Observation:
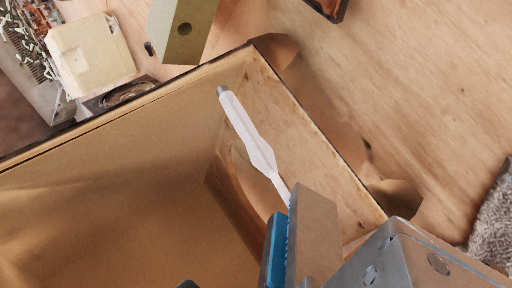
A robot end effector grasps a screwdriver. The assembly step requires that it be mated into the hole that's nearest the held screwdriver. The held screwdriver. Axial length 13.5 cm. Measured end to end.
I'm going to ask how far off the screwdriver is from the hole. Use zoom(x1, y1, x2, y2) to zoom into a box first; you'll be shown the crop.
zoom(130, 10, 270, 150)
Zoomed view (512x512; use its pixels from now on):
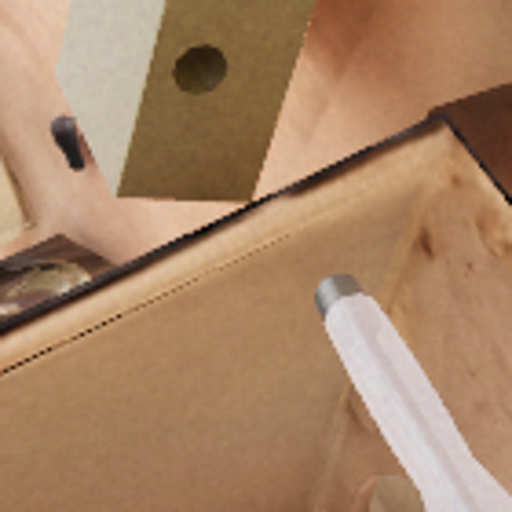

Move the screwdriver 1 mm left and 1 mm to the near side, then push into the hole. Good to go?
No. Swing the screwdriver's rear end 4° to the far side, pivoting on its leading end. Then make that move, and slide it straight in.
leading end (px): [336, 292]
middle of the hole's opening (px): [200, 70]
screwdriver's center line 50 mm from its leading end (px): [450, 480]
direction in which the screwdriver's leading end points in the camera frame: [-0.40, -0.66, 0.63]
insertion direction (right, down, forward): [-0.42, -0.70, 0.58]
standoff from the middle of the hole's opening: 71 mm
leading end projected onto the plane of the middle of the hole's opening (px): [205, 72]
